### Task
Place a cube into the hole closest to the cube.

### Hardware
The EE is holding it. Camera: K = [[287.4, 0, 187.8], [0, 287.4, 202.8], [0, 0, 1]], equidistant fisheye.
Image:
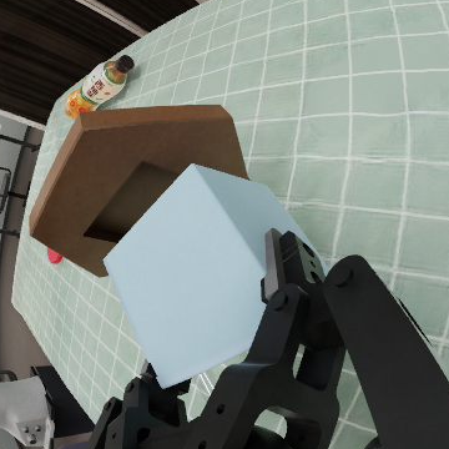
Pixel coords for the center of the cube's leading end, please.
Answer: x=188, y=222

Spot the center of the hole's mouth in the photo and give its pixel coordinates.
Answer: x=151, y=214

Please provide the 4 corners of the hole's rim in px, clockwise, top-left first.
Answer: x=135, y=157, x=221, y=189, x=163, y=251, x=80, y=239

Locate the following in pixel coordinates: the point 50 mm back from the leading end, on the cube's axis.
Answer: x=238, y=307

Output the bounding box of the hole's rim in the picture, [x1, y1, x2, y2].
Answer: [80, 157, 221, 251]

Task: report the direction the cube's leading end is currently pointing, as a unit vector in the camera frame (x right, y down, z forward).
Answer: [-0.45, -0.75, 0.48]

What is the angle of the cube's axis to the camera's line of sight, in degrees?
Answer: 65 deg

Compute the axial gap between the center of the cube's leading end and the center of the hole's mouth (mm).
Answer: 36.2 mm

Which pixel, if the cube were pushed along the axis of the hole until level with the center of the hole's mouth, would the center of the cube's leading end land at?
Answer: x=166, y=177

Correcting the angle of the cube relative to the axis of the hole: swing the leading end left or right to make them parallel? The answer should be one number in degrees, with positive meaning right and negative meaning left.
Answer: +4

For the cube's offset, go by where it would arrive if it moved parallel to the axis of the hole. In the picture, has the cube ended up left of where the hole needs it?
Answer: No

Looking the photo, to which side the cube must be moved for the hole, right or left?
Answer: Left

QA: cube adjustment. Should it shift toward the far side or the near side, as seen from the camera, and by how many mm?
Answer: Far side, 27.1 mm

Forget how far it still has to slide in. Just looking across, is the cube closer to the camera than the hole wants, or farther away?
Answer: closer

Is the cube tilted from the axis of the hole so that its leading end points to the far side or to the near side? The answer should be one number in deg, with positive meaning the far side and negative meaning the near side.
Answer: -8

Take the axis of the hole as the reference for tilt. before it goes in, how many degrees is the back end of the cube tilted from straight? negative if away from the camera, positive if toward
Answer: -8°

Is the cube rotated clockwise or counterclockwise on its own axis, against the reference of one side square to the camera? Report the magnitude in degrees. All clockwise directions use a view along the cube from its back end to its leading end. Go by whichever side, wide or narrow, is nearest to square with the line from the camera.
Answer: Counterclockwise, 33 deg

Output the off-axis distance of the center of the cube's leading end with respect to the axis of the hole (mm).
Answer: 32.3 mm
